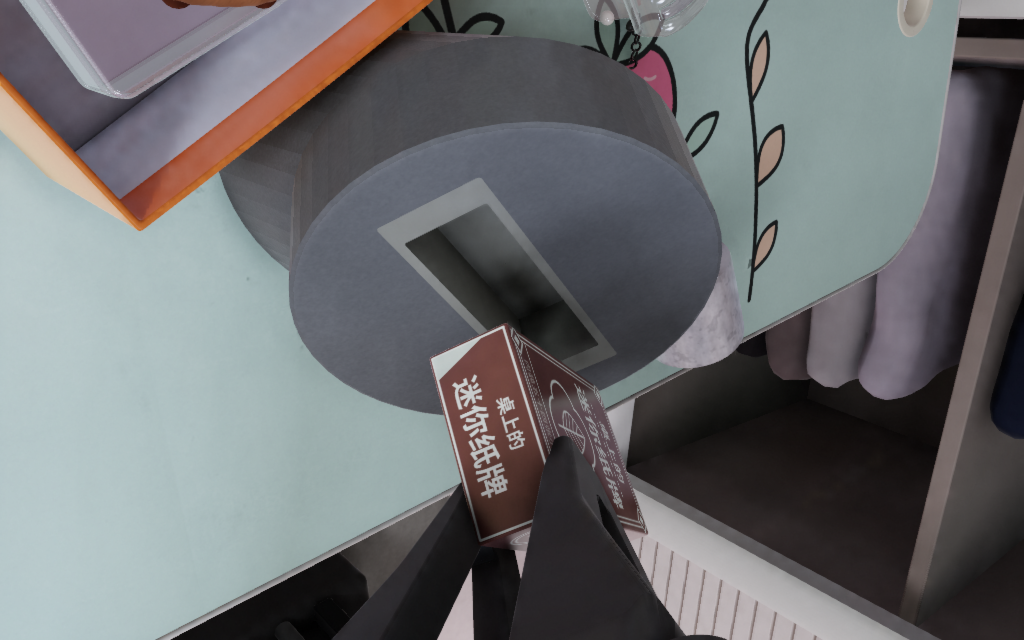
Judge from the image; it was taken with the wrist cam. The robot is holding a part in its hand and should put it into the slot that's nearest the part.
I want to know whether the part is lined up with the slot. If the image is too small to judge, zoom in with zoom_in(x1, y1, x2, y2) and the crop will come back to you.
zoom_in(320, 60, 750, 490)
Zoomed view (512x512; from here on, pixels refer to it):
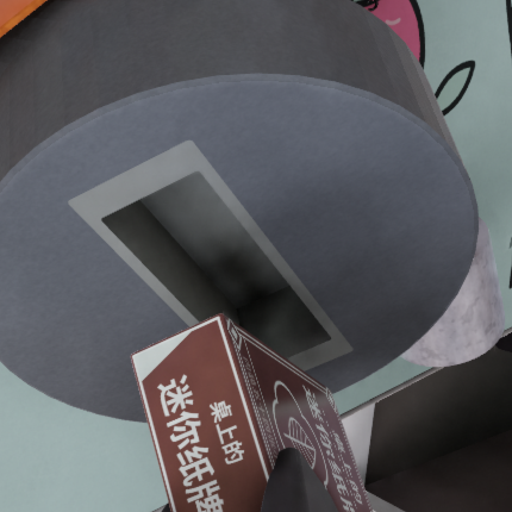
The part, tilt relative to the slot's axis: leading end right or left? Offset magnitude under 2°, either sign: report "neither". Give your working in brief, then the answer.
Leading end at [241, 373]
20 mm back along its center line: [270, 465]
If it were straight, that would be at [257, 458]
The difference has a component of 11.9 px right
At about 5.21 px/mm, that's 11.9 / 5.21 = 2.3 mm
Its back end leans asin(2.3 / 20) = 7° that way, so its leading end points left
Answer: left
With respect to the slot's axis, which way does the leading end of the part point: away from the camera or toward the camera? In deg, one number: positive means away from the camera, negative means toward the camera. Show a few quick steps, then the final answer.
If it were straight, the part would be seen about 55° from end-on
It's seen about 69° from end-on
Its back end leans 69 - 55 = 14° away from the camera, so its leading end points toward the camera
Answer: -14
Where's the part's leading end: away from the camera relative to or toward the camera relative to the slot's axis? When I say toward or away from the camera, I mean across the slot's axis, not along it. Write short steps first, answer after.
Leading end at [241, 373], slot at [227, 284]
Gap along the axis ≈ 21.0 mm
Pushed straight in, it lands at [227, 294]
Its miss has a component of 9.6 px away from the camera
Scale that way ≈ 3.0 px/mm
Offset = 9.6 / 3.0 = 3.2 mm
Answer: away
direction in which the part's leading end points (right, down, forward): [-0.27, -0.87, 0.41]
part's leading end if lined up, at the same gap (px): [241, 363]
